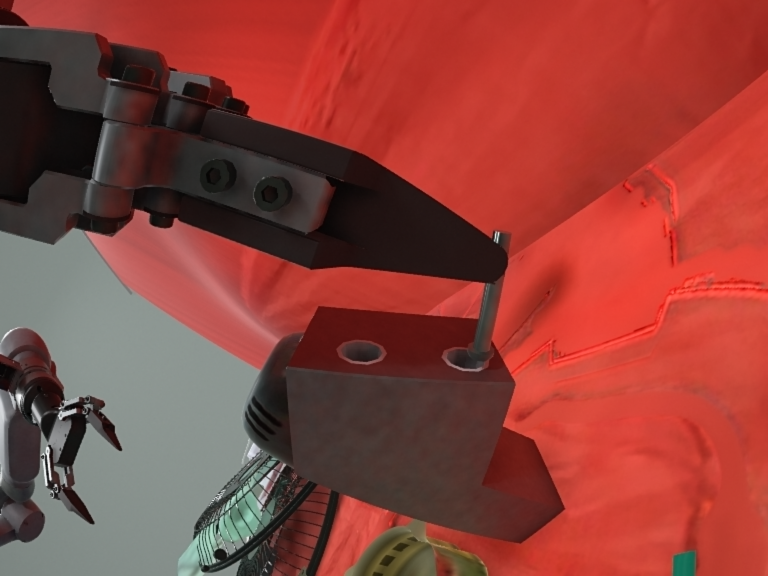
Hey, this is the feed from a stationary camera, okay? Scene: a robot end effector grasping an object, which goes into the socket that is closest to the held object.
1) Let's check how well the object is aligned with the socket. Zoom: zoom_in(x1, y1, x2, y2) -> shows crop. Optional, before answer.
zoom_in(390, 240, 550, 400)
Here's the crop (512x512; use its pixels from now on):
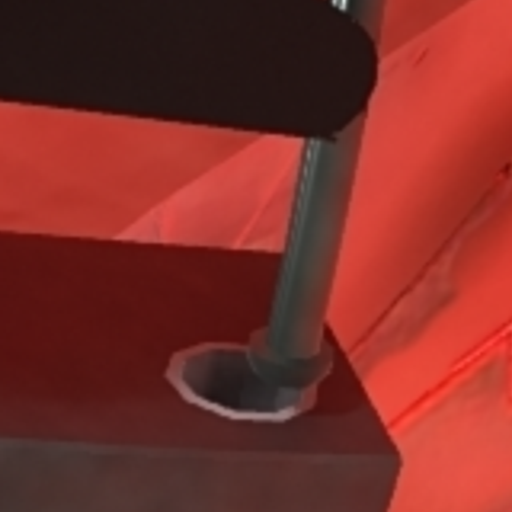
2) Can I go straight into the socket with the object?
Not yet. Shift the object 3.0 mm to the left and 2.6 mm further from the camera. Then slide it straight in.
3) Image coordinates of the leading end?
[285, 376]
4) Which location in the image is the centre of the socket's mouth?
[242, 379]
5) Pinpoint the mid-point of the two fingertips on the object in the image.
[373, 114]
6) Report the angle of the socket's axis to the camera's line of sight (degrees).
62°
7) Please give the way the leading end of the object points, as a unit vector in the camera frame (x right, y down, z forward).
[-0.08, 0.94, 0.33]
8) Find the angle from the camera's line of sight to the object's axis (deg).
62°
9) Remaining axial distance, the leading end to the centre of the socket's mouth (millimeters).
2.3 mm
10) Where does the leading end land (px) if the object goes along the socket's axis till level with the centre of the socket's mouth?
[278, 404]
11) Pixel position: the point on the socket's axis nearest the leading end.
[248, 351]
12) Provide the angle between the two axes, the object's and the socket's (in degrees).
1°
